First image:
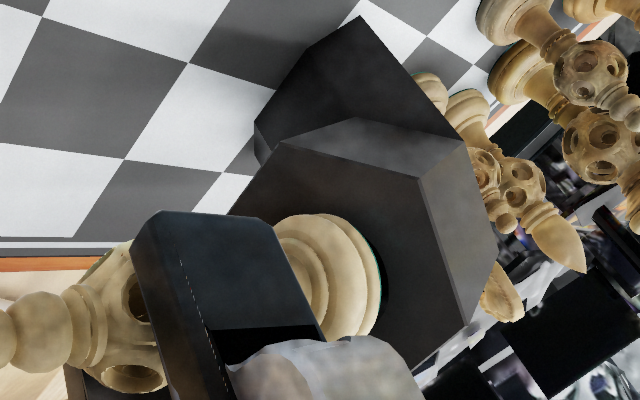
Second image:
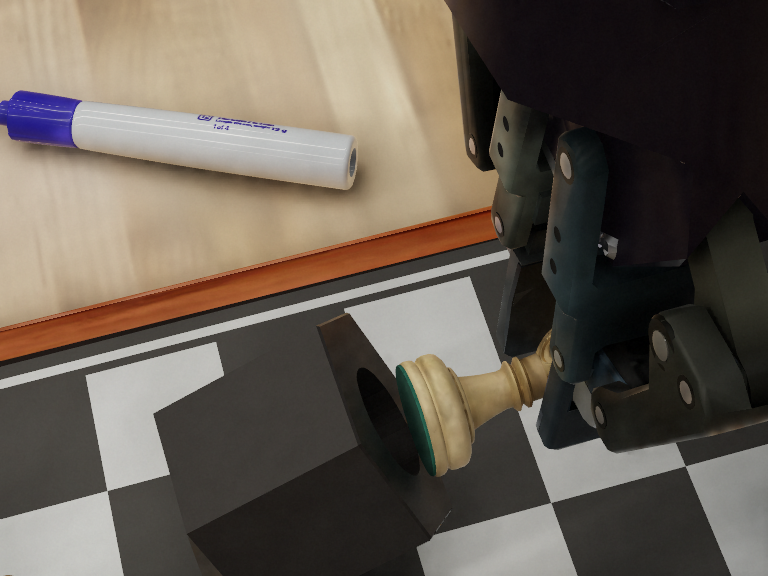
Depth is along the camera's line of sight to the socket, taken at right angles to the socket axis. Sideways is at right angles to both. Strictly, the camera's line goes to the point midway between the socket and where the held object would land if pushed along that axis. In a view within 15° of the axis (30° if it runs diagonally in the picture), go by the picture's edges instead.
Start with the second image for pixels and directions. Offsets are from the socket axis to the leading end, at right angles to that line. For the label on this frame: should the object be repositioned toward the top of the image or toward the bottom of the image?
Top

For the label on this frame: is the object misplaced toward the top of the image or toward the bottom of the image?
Bottom

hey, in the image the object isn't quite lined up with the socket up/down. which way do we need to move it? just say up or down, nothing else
up

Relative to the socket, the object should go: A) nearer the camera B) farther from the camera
B

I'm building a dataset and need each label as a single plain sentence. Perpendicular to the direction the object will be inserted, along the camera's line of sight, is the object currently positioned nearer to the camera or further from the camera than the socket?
It is positioned nearer to the camera.

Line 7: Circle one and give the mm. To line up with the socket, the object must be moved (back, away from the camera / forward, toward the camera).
Back, away from the camera, 3 mm

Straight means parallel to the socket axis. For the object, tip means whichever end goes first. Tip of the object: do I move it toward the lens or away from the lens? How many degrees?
Away from the lens, 20°

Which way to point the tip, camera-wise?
Away from the camera.

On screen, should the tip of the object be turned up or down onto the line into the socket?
down

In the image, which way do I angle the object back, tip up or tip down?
Tip down

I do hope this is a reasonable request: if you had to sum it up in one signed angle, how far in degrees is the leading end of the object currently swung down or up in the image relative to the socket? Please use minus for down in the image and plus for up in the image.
+8°
